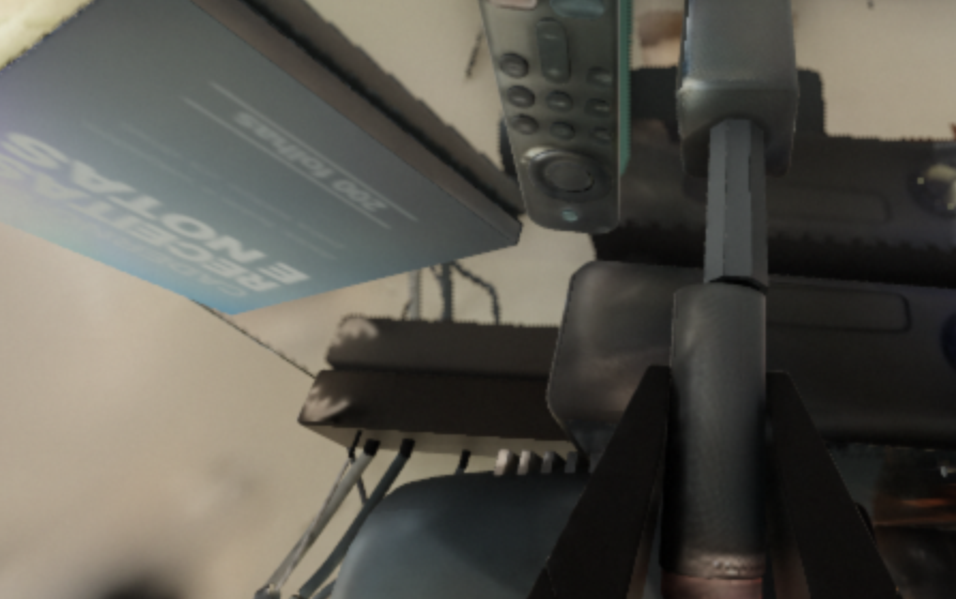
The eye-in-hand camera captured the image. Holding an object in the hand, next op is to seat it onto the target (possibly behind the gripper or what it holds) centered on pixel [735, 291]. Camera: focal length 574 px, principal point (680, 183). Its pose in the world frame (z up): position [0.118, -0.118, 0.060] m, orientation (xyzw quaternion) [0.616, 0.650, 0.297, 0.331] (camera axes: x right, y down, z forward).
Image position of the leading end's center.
(719, 297)
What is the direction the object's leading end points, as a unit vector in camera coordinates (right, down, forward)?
[0.06, -0.88, 0.47]
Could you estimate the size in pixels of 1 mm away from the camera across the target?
2.4
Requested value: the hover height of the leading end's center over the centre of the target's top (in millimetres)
1.7 mm
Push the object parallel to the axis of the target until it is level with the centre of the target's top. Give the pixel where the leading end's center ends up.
(719, 289)
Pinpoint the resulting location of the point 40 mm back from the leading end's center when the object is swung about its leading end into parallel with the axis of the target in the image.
(713, 547)
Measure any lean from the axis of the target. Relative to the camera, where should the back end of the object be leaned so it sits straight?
Toward the camera
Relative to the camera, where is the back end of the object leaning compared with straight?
Away from the camera
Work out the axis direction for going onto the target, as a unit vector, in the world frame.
[0.00, 0.00, -1.00]
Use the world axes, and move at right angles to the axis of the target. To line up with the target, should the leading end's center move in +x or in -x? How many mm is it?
+x, 0.4 mm
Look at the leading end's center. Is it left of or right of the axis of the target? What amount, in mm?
left, 3.0 mm
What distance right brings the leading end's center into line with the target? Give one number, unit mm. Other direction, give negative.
3.0
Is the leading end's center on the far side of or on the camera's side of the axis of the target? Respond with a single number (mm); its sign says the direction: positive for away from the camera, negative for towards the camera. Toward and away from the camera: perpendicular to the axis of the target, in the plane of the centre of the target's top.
-0.7
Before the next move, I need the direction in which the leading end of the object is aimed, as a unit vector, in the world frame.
[-0.16, -0.01, -0.99]
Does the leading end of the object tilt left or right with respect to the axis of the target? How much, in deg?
0°
